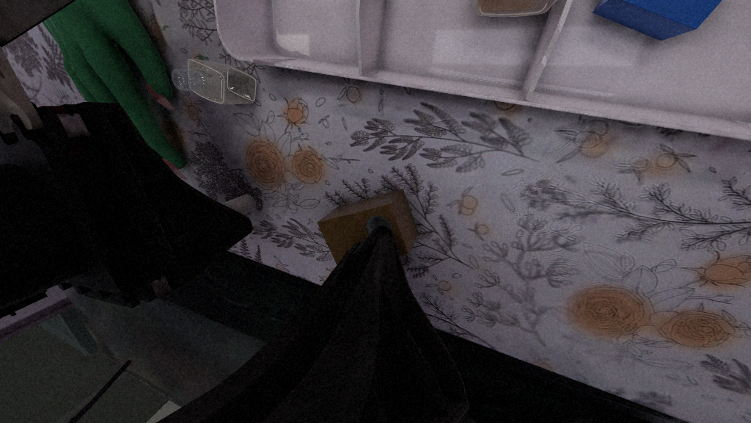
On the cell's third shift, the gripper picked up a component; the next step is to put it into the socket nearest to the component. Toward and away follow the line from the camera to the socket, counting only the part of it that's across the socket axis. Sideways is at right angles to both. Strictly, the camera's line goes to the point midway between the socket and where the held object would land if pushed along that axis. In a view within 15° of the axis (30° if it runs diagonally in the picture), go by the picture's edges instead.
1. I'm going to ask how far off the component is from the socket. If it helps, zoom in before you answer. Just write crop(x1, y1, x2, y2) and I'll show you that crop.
crop(320, 190, 420, 290)
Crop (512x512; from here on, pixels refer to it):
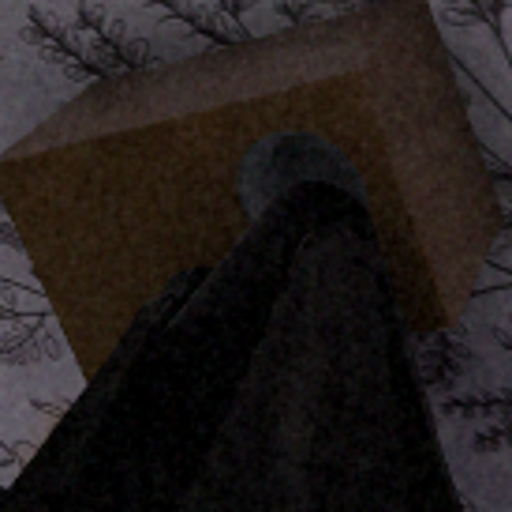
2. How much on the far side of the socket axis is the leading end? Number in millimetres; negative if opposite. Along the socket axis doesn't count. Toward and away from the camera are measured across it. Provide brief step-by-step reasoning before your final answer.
Leading end at (318, 238), socket at (301, 194)
Gap along the axis ≈ 0.9 mm
Pushed straight in, it lands at (321, 234)
Its miss has a component of 19.9 px farther from the camera
Scale that way ≈ 6.81 px/mm
Offset = 19.9 / 6.81 = 2.9 mm
Answer: 2.9
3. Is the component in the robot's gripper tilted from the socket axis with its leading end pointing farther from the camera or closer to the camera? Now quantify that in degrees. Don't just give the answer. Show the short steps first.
Leading end at (318, 238)
30 mm back along its center line: (237, 357)
If it were straight, that would be at (222, 376)
The difference has a component of 22.8 px closer to the camera
At about 7.53 px/mm, that's 22.8 / 7.53 = 3.0 mm
Its tail end leans asin(3.0 / 30) = 6° that way, so its leading end points farther from the camera
Answer: 6° farther
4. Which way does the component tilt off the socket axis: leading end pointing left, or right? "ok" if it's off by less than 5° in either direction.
ok
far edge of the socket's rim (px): (270, 237)
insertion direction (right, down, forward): [0.35, -0.38, 0.86]
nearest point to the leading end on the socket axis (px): (298, 197)
